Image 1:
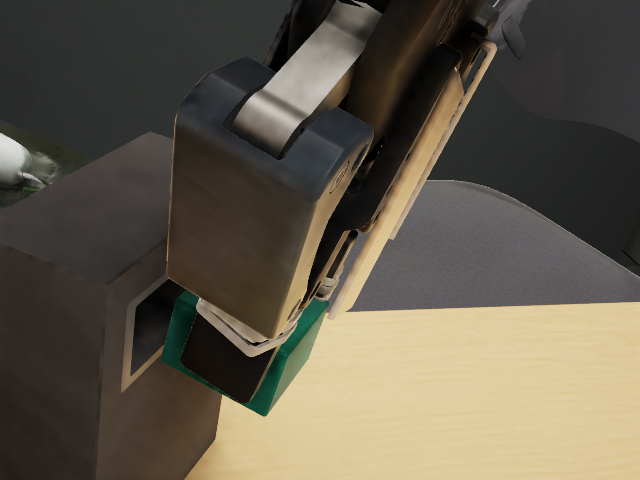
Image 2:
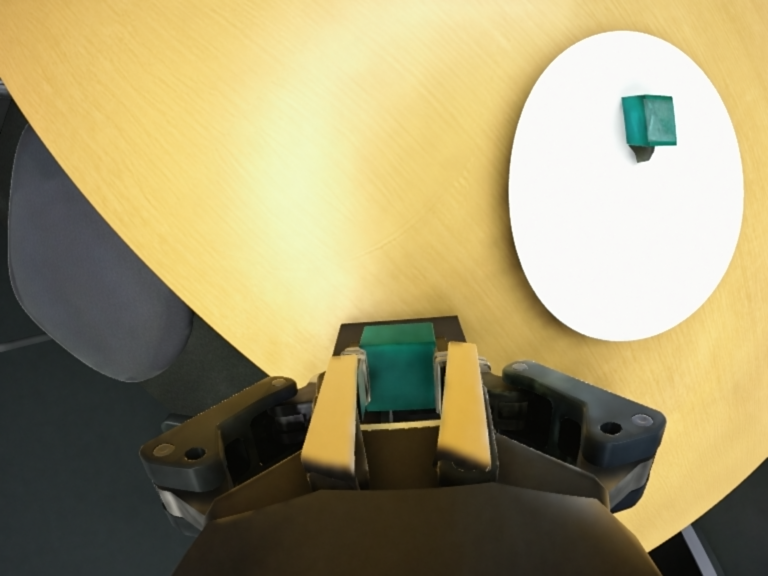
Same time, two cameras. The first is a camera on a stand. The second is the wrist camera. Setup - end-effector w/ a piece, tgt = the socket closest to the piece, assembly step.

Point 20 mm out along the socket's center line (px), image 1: (229, 338)
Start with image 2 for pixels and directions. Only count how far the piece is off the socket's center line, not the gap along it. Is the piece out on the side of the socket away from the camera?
Yes
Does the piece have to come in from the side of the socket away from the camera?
Yes
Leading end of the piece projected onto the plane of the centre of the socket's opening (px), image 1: (183, 299)
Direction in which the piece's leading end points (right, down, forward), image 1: [-0.89, -0.42, 0.18]
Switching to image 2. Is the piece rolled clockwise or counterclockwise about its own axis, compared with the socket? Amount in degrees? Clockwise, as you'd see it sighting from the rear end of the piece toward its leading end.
2 deg clockwise
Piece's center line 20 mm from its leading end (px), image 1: (256, 335)
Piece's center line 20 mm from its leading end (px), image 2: (399, 361)
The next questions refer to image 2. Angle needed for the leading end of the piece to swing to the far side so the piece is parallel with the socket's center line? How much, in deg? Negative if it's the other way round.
7
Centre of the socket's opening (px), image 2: (423, 403)
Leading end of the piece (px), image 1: (195, 304)
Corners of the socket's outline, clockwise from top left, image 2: (390, 390), (454, 386), (461, 416), (389, 422)
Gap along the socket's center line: 3.9 mm
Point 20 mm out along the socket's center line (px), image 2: (422, 370)
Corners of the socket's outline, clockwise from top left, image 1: (135, 306), (199, 252), (190, 318), (129, 377)
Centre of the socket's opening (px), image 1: (165, 312)
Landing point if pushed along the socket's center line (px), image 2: (402, 403)
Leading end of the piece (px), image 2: (402, 397)
